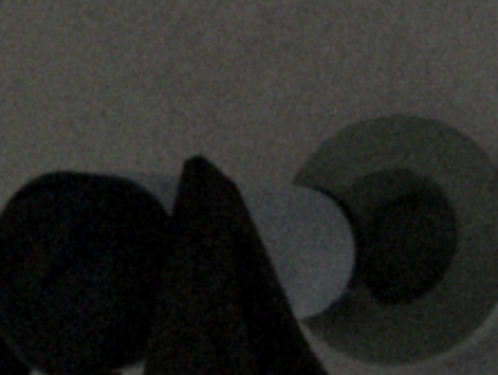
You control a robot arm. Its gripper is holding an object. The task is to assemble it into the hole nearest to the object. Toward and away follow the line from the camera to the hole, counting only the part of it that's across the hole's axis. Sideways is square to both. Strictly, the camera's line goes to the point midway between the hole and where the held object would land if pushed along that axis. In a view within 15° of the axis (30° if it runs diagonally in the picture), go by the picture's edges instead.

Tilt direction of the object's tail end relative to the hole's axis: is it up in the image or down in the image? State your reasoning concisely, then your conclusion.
Leading end at (303, 251)
50 mm back along its center line: (238, 260)
If it were straight, that would be at (234, 226)
The difference has a component of 28.9 px down in the image
At about 3.73 px/mm, that's 28.9 / 3.73 = 7.7 mm
Its tail end leans asin(7.7 / 50) = 9° that way, so its leading end points up in the image
Answer: down
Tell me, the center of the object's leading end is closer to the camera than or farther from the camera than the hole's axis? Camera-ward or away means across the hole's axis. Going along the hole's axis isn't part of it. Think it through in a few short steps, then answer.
Leading end at (303, 251), hole at (390, 236)
Gap along the axis ≈ 4.5 mm
Pushed straight in, it lands at (307, 253)
Its miss has a component of 67.8 px farther from the camera
Scale that way ≈ 2.83 px/mm
Offset = 67.8 / 2.83 = 24.0 mm
Answer: farther
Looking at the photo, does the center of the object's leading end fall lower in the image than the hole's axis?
yes
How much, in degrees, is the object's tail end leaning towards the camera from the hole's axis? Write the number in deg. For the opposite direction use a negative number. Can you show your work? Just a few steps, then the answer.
Leading end at (303, 251)
50 mm back along its center line: (238, 260)
If it were straight, that would be at (234, 226)
The difference has a component of 16.4 px closer to the camera
At about 3.29 px/mm, that's 16.4 / 3.29 = 5.0 mm
Its tail end leans asin(5.0 / 50) = 6° that way, so its leading end points farther from the camera
Answer: 6
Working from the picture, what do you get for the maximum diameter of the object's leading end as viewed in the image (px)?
130 px
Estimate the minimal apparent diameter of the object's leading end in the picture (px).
121 px
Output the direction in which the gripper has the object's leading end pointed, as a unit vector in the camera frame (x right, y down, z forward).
[0.53, -0.04, 0.85]
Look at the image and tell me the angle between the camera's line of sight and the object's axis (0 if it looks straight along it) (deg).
20°
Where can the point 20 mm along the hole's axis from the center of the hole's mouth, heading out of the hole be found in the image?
(373, 226)
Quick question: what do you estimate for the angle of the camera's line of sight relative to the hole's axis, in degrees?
17°
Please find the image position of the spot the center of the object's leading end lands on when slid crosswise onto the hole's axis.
(386, 234)
